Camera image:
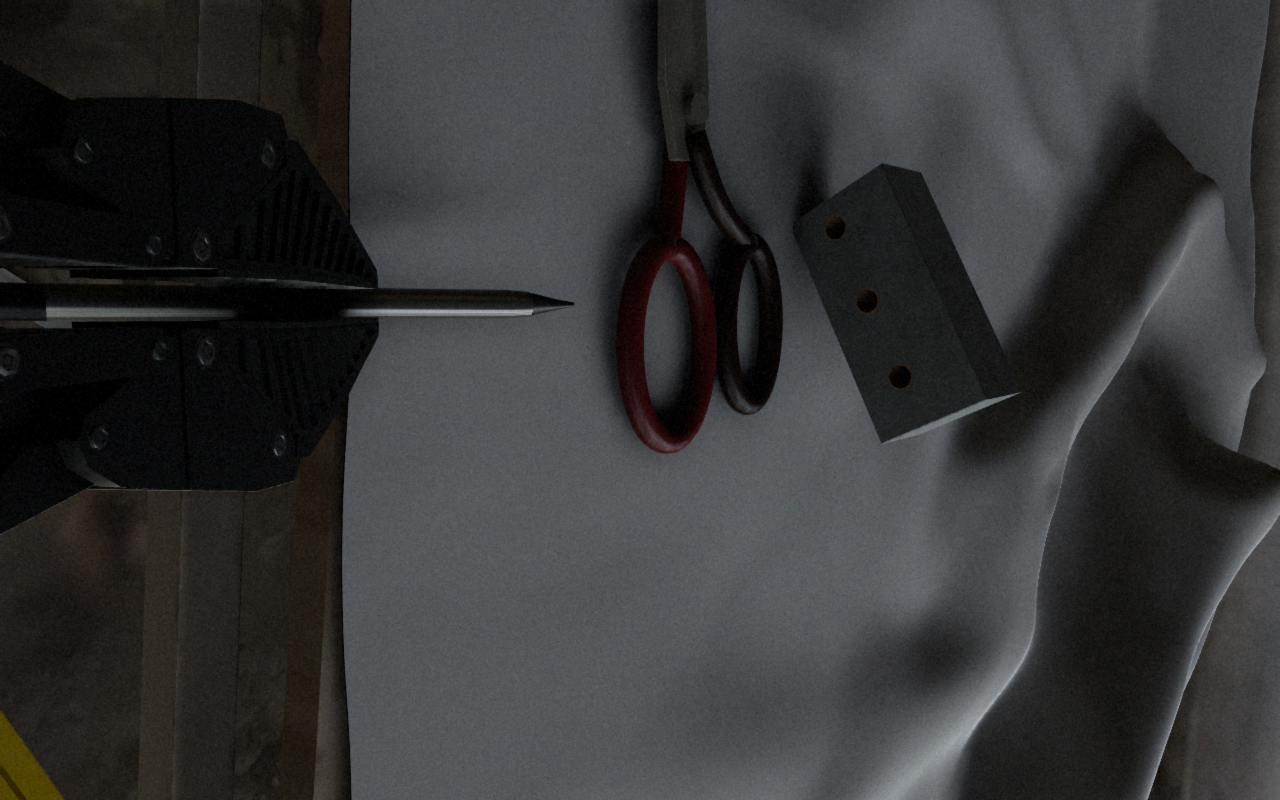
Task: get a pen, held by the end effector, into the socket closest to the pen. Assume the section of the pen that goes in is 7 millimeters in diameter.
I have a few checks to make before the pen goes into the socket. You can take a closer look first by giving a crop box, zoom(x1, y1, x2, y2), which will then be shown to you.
zoom(420, 110, 950, 640)
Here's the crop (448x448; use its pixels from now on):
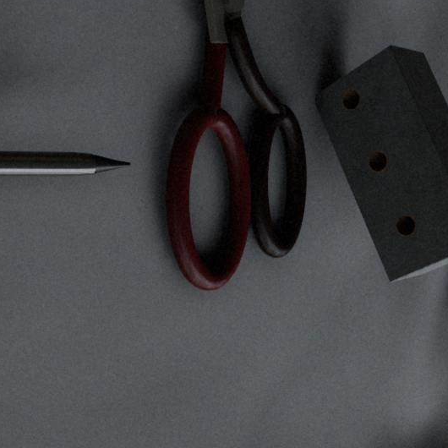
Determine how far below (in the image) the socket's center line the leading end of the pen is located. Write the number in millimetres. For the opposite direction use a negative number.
0.2
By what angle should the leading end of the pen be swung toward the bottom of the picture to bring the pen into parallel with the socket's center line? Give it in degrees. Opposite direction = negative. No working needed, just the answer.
-1
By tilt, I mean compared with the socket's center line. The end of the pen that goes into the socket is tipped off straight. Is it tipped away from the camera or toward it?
toward
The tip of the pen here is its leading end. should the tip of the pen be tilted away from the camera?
yes
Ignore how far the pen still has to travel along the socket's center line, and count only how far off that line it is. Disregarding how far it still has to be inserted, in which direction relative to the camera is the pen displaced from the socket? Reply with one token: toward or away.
away
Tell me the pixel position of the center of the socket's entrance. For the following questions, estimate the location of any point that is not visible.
x=377, y=161
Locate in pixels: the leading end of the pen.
x=130, y=164
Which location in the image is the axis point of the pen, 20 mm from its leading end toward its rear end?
x=73, y=164
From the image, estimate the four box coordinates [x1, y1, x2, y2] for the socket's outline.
[369, 151, 386, 171]
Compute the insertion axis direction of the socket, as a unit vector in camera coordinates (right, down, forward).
[0.67, -0.09, 0.74]
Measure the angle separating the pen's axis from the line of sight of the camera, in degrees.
60°
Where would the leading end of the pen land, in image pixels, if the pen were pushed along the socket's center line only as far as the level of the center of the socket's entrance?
x=371, y=161
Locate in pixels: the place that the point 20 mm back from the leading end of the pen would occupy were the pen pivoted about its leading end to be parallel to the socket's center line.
x=82, y=164
